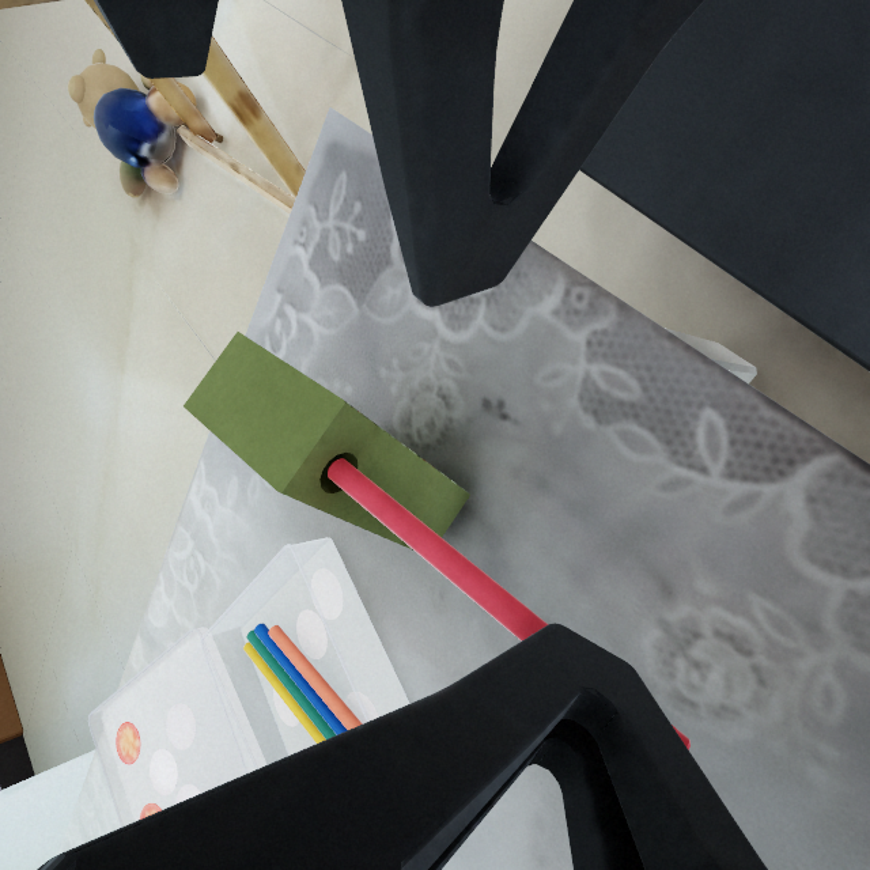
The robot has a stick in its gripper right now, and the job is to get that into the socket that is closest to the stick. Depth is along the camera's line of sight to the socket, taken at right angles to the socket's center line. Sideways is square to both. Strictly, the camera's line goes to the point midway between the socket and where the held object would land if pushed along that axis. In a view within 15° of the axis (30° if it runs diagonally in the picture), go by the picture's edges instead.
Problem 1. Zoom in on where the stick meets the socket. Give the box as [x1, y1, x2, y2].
[260, 380, 460, 580]
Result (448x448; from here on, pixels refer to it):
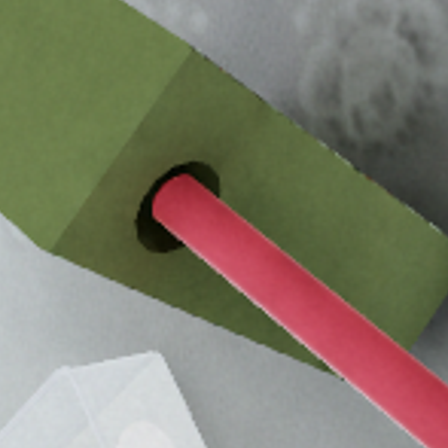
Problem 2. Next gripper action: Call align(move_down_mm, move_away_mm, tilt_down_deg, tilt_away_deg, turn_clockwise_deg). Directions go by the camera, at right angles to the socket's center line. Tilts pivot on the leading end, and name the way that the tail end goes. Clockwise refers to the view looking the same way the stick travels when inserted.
align(0.4, 2.8, -2, -9, 0)
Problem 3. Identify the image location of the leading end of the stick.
(170, 194)
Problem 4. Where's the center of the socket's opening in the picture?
(179, 207)
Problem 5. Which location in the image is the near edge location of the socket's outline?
(151, 186)
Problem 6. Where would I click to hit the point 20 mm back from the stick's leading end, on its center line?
(330, 327)
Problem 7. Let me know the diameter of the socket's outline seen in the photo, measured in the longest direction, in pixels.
106
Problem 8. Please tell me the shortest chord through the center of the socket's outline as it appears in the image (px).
67
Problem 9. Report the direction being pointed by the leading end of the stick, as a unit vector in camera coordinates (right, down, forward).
[-0.74, -0.52, 0.43]
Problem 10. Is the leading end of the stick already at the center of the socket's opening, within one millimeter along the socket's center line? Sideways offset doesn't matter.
Yes
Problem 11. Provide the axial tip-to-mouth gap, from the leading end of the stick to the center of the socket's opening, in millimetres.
0.6
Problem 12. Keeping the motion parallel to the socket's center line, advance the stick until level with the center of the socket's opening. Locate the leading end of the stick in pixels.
(165, 191)
